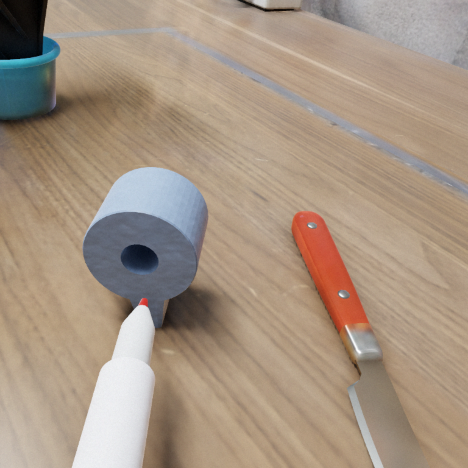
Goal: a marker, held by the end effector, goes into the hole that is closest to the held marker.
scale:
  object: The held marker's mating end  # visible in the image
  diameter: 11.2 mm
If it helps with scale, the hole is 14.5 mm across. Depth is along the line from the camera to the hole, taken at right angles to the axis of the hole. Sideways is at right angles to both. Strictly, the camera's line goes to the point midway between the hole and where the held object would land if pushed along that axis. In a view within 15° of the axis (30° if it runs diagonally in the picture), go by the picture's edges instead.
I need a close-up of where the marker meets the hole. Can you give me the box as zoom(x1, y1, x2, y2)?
zoom(50, 230, 240, 420)
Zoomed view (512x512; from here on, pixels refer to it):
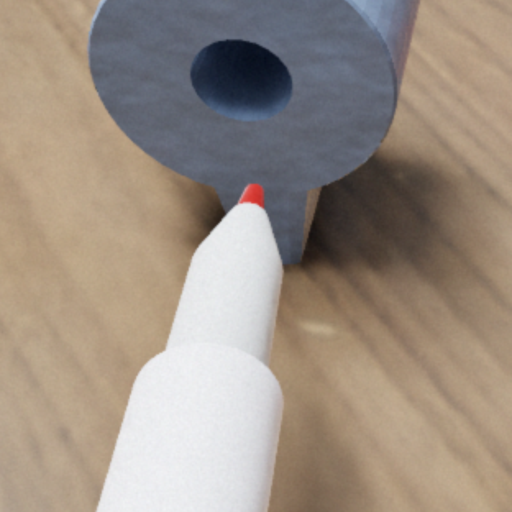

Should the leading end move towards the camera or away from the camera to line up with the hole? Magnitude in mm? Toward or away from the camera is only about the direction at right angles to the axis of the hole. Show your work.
Leading end at (255, 186), hole at (241, 81)
Gap along the axis ≈ 17.3 mm
Pushed straight in, it lands at (283, 103)
Its miss has a component of 7.8 px away from the camera
Scale that way ≈ 5.35 px/mm
Offset = 7.8 / 5.35 = 1.5 mm
=> 1.5 mm towards

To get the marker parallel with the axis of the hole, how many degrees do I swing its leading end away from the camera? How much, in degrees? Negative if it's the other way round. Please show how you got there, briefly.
If it were straight, the marker would be seen about 45° from end-on
It's seen about 36° from end-on
Its back end leans 45 - 36 = 9° towards the camera, so its leading end points away from the camera
=> -9

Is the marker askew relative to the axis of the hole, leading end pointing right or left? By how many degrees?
3° left
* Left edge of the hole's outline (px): (191, 64)
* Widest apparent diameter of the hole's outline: 105 px
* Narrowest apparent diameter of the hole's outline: 79 px
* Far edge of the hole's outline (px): (228, 117)
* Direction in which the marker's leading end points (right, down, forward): [-0.03, -0.47, 0.88]
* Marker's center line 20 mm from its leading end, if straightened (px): (217, 300)
